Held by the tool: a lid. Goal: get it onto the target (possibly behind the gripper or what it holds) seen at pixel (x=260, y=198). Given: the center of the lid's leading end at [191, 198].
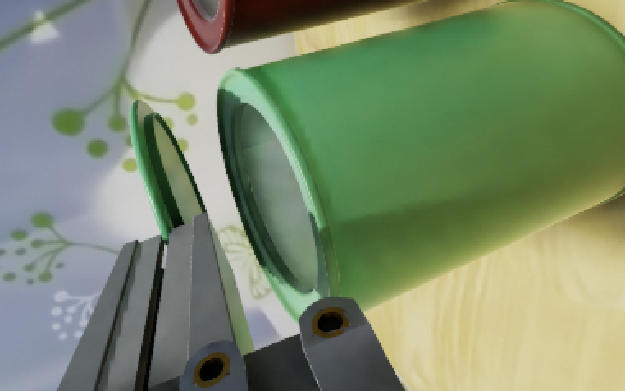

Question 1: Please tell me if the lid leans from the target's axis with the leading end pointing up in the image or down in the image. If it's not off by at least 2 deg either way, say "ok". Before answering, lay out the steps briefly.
Leading end at [191, 198]
10 mm back along its center line: [168, 207]
If it were straight, that would be at [167, 206]
The difference has a component of 1.7 px down in the image
At about 2.54 px/mm, that's 1.7 / 2.54 = 0.7 mm
Its rear end leans asin(0.7 / 10) = 4° that way, so its leading end points up in the image
Answer: up
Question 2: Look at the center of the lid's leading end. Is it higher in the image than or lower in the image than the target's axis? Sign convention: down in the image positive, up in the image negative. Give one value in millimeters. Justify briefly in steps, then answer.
Leading end at [191, 198], target at [260, 198]
Gap along the axis ≈ 24.4 mm
Pushed straight on, it lands at [247, 179]
Its miss has a component of 22.5 px up in the image
Scale that way ≈ 2.51 px/mm
Offset = 22.5 / 2.51 = 9.0 mm
Answer: -9.0
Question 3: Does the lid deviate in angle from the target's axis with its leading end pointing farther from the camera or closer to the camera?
closer
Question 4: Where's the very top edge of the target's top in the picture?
[219, 76]
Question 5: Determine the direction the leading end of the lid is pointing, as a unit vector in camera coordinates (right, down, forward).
[0.92, -0.38, 0.06]
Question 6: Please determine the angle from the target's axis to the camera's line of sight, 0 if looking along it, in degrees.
76
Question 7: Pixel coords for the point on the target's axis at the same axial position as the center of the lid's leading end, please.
[200, 219]
